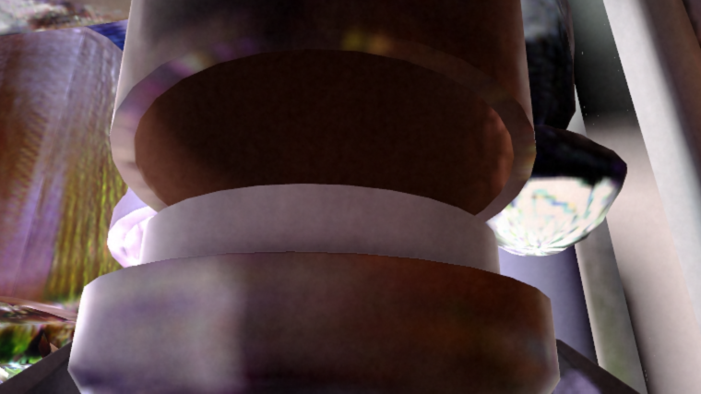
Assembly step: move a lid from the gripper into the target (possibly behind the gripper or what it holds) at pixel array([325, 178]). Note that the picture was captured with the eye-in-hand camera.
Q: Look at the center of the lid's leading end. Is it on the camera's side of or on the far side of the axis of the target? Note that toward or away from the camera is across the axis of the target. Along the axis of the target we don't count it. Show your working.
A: Leading end at (322, 252), target at (325, 178)
Gap along the axis ≈ 13.3 mm
Pushed straight in, it lands at (323, 192)
Its miss has a component of 14.1 px away from the camera
Scale that way ≈ 2.53 px/mm
Offset = 14.1 / 2.53 = 5.6 mm
=> far side
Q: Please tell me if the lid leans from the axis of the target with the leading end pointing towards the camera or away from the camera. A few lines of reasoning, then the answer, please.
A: If it were straight, the lid would be seen about 66° from end-on
It's seen about 73° from end-on
Its tail end leans 73 - 66 = 7° away from the camera, so its leading end points towards the camera
=> towards
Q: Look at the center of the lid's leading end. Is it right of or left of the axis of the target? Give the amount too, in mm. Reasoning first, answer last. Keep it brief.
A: Leading end at (322, 252), target at (325, 178)
Gap along the axis ≈ 13.3 mm
Pushed straight in, it lands at (323, 192)
Its miss has a component of 1.0 px left
Scale that way ≈ 5.0 px/mm
Offset = 1.0 / 5.0 = 0.2 mm
=> 0.2 mm left
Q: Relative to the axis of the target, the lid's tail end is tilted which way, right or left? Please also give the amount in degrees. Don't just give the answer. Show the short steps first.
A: Leading end at (322, 252)
20 mm back along its center line: (318, 358)
If it were straight, that would be at (319, 356)
The difference has a component of 0.5 px left
At about 5.6 px/mm, that's 0.5 / 5.6 = 0.1 mm
Its tail end leans asin(0.1 / 20) = 0° that way
=> 0°
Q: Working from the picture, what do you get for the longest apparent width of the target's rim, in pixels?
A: 379
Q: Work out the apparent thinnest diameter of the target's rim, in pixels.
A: 203
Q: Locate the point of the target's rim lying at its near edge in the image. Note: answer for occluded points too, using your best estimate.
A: (329, 47)
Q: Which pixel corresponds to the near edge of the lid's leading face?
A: (323, 183)
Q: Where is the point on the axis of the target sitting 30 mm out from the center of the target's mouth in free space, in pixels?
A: (321, 328)
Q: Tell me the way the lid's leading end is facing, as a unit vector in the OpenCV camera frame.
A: [0.01, -0.92, 0.38]
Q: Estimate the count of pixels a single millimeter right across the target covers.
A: 5.1
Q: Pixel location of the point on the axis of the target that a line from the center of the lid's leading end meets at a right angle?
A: (323, 239)
